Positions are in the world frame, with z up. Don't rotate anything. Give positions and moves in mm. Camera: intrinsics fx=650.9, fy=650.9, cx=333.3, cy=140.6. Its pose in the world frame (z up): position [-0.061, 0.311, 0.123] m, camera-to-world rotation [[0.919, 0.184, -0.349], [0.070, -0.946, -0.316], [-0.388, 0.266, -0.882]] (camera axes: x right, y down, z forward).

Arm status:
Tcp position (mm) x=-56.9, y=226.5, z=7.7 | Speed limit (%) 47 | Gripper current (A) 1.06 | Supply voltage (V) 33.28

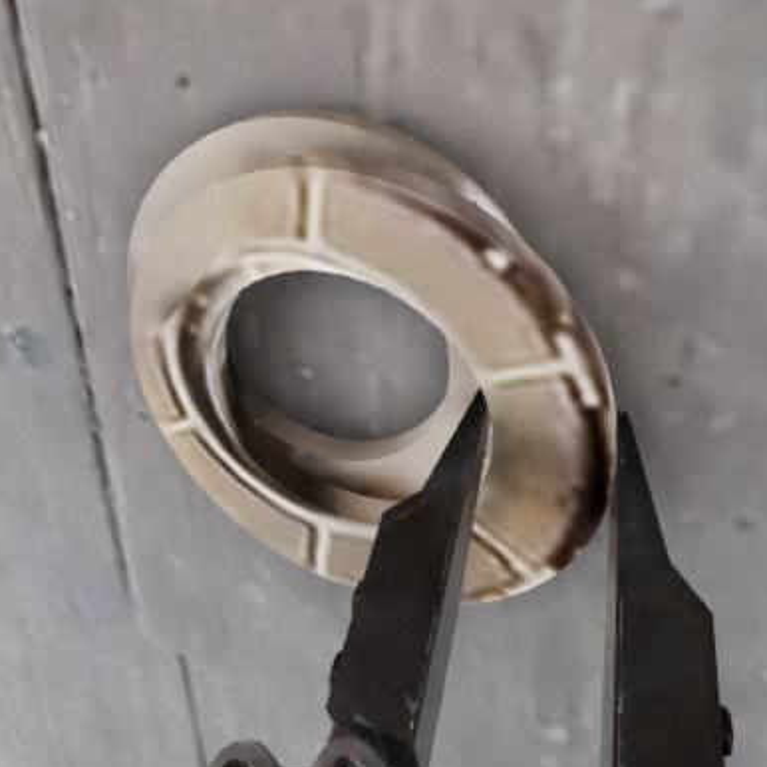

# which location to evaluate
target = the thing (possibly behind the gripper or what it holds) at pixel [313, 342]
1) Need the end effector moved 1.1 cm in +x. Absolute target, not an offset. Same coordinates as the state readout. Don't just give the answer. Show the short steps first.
Now at x=-56.9, y=226.5, z=7.7
Move by x=11.0, y=0.0, z=0.0
x: -56.9 + 11.0 = -45.9
y: 226.5 + 0.0 = 226.5
z: 7.7 + 0.0 = 7.7
Answer: x=-45.9, y=226.5, z=7.7

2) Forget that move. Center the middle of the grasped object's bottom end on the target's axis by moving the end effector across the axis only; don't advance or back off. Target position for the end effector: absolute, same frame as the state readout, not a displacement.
x=-68.1, y=229.8, z=7.7
